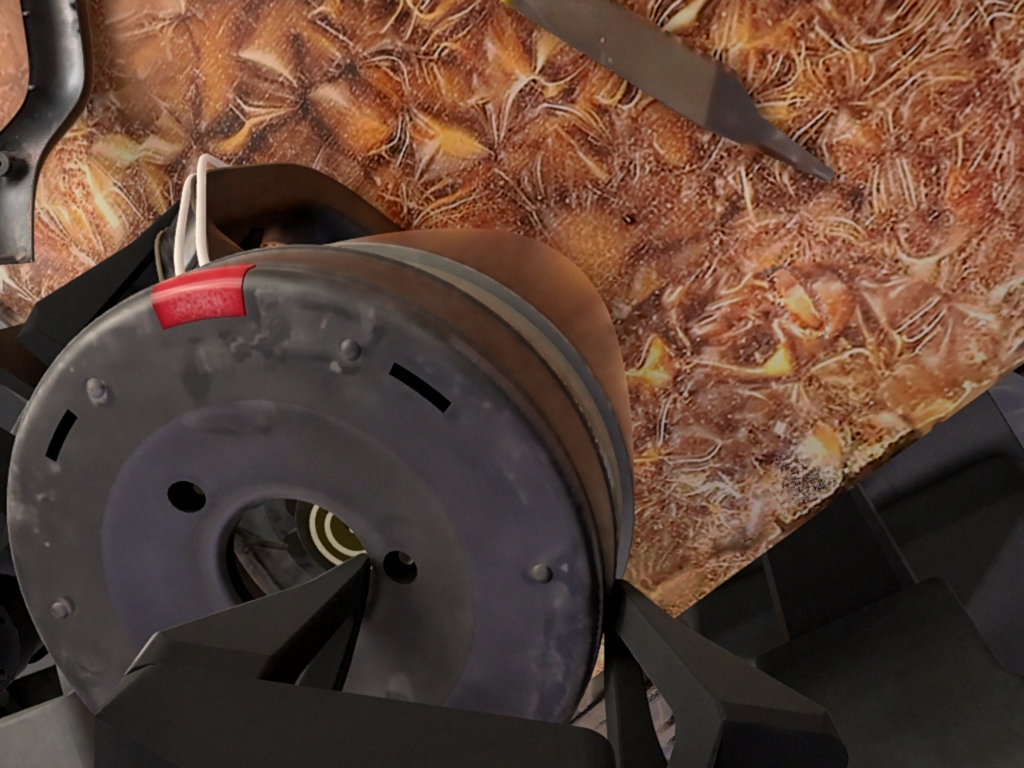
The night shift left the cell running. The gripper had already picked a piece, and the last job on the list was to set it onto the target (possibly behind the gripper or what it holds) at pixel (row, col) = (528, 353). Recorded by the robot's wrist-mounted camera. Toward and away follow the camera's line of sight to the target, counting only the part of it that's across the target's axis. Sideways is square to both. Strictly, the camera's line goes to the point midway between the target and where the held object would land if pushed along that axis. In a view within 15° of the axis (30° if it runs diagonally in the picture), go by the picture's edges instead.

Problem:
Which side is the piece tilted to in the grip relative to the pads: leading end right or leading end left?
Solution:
right

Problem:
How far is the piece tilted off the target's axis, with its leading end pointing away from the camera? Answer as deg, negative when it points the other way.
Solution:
0
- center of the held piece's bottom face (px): [332, 530]
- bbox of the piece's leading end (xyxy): [76, 245, 616, 764]
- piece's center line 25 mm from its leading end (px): [291, 578]
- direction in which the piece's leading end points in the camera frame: [0.17, -0.28, 0.94]
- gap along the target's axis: 3.3 mm
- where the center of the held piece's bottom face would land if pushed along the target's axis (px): [336, 525]
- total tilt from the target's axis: 0°
